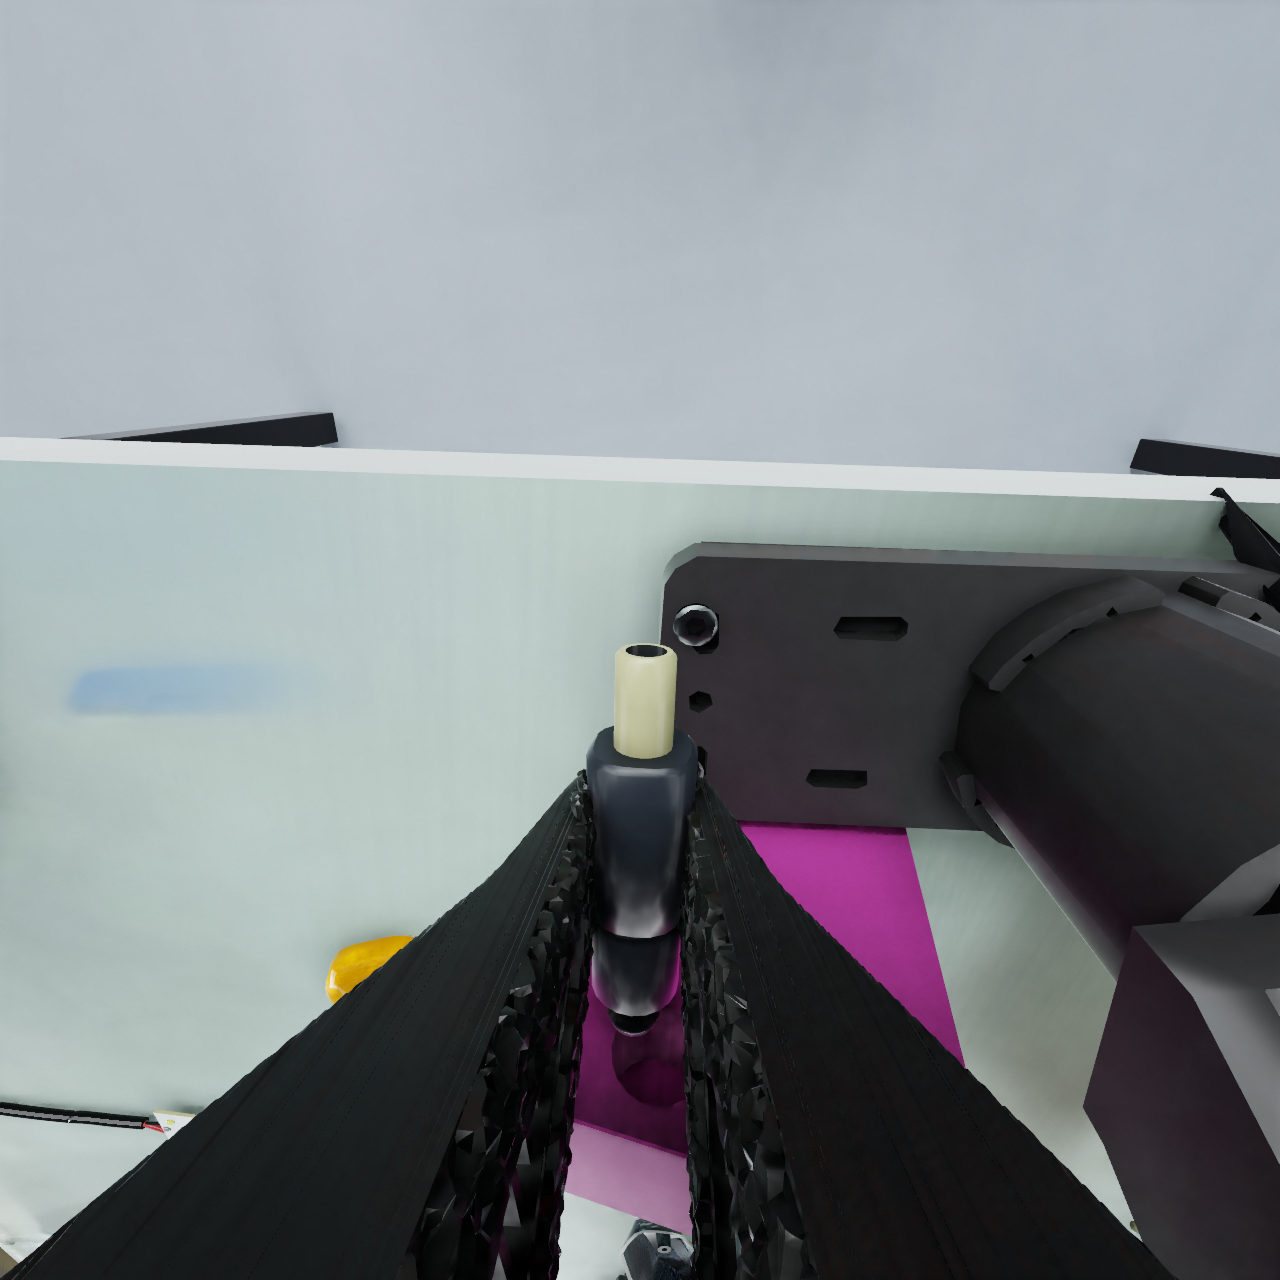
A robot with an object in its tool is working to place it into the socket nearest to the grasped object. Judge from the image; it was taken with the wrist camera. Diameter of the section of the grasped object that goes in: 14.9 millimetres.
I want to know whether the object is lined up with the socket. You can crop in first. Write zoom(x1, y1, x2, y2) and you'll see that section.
zoom(410, 740, 850, 1180)
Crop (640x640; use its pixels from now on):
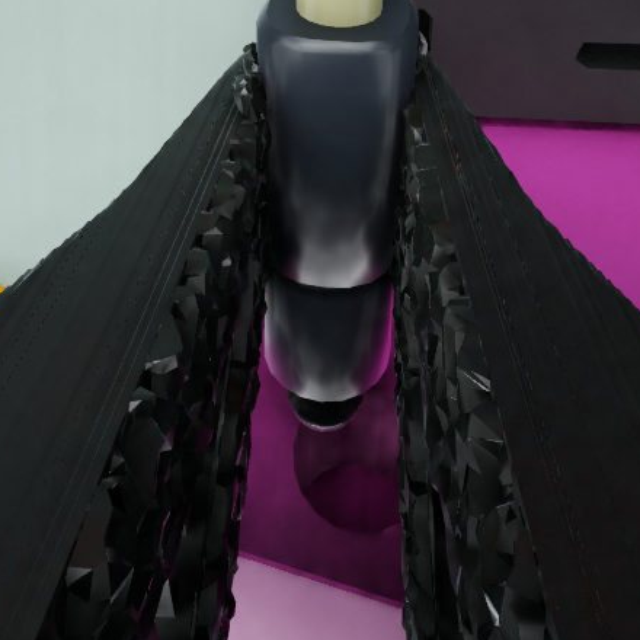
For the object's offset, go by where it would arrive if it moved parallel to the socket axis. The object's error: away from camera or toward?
Away from the camera.
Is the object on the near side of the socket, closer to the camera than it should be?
No
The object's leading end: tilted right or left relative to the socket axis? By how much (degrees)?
1.4 degrees right
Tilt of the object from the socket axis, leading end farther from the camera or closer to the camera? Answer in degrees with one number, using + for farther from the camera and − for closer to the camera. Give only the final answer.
-9.1
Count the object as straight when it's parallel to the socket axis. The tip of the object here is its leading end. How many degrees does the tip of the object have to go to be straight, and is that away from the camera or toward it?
9.1°, away from the camera
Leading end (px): (325, 401)
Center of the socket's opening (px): (360, 454)
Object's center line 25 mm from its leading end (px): (331, 229)
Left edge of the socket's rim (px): (293, 446)
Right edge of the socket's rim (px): (429, 462)
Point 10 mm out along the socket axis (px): (365, 401)
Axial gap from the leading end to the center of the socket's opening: 2.7 mm
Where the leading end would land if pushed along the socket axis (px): (324, 414)
